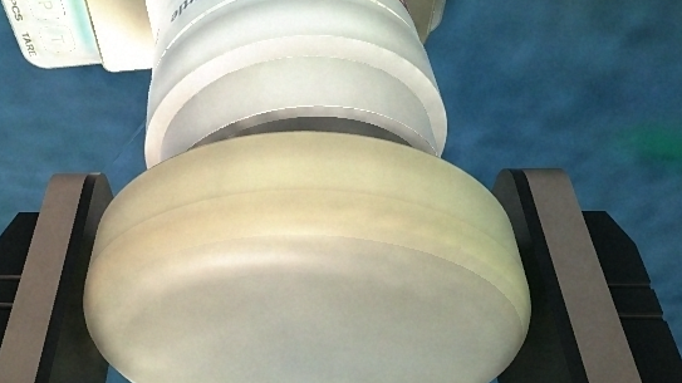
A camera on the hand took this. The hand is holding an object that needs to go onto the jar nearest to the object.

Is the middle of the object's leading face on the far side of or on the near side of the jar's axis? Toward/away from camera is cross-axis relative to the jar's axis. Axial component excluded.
Near side
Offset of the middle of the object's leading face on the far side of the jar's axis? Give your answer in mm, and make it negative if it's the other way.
-4.9
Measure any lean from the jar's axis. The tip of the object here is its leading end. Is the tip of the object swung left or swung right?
It's swung right.
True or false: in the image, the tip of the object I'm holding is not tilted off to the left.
True
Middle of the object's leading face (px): x=295, y=267
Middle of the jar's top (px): x=299, y=209
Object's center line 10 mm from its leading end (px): x=296, y=334
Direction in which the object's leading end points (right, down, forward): [0.08, -0.80, 0.60]
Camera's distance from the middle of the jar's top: 10.3 cm
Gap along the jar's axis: 13.6 mm
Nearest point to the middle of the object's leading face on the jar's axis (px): x=308, y=284
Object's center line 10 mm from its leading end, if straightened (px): x=303, y=333
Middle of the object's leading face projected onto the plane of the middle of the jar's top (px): x=287, y=190
